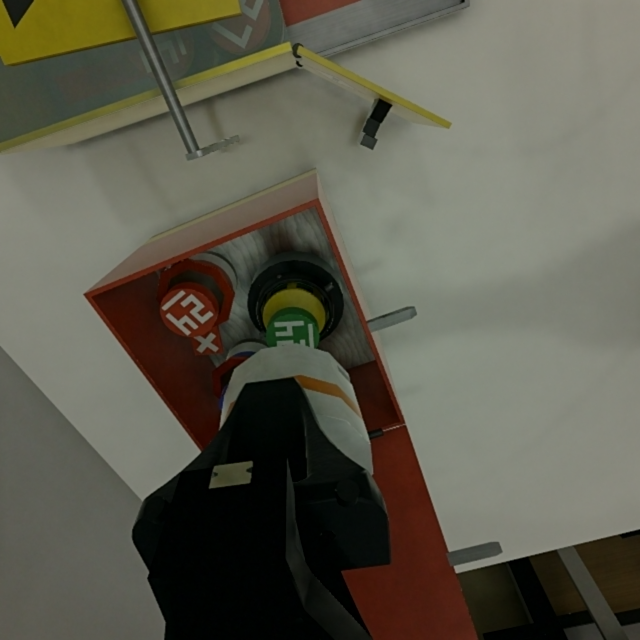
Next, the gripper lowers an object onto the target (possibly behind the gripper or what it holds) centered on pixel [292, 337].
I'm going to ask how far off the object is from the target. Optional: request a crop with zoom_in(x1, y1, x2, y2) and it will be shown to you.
zoom_in(170, 260, 380, 470)
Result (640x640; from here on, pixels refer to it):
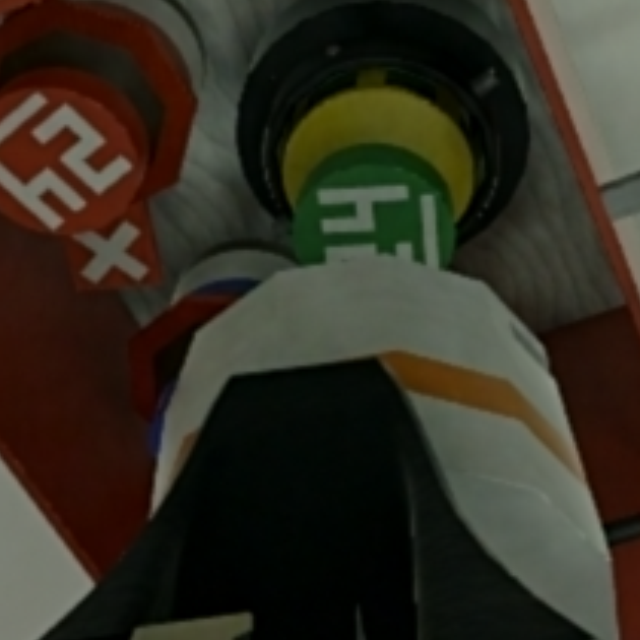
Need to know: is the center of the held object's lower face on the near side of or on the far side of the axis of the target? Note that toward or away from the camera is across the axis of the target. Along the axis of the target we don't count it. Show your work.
Leading end at (364, 419), target at (373, 237)
Gap along the axis ≈ 51.8 mm
Pushed straight on, it lands at (375, 254)
Its miss has a component of 17.3 px to the far side
Scale that way ≈ 4.22 px/mm
Offset = 17.3 / 4.22 = 4.1 mm
Answer: Far side
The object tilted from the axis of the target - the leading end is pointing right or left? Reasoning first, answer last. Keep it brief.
Leading end at (364, 419)
10 mm back along its center line: (367, 458)
If it were straight, that would be at (361, 459)
The difference has a component of 6.1 px right
At about 6.32 px/mm, that's 6.1 / 6.32 = 1.0 mm
Its rear end leans asin(1.0 / 10) = 6° that way, so its leading end points left
Answer: Left
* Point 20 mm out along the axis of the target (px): (369, 292)
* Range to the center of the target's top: 24.6 cm
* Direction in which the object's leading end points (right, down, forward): [-0.12, -0.46, 0.88]
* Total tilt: 6°
